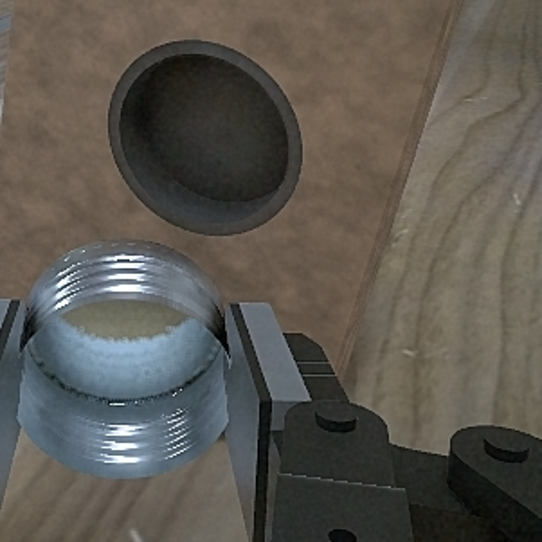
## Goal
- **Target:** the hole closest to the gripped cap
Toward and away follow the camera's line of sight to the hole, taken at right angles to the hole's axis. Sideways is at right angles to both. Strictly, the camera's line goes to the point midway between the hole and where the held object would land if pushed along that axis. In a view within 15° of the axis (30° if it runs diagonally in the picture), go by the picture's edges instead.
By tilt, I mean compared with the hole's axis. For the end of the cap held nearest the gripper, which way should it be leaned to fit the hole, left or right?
left

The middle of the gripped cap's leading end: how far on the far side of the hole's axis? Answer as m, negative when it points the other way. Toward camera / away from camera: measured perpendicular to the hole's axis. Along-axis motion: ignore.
0.0153

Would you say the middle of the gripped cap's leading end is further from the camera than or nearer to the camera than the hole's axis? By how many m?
0.0153 m further
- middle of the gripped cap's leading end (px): (124, 323)
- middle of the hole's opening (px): (200, 141)
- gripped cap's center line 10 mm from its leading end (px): (124, 359)
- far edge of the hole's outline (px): (150, 196)
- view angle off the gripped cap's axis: 36 degrees
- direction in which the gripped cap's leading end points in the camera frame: [-0.01, -0.41, 0.91]
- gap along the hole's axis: 0.0375 m
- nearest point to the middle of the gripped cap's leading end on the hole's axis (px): (117, 219)
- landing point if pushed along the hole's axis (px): (203, 231)
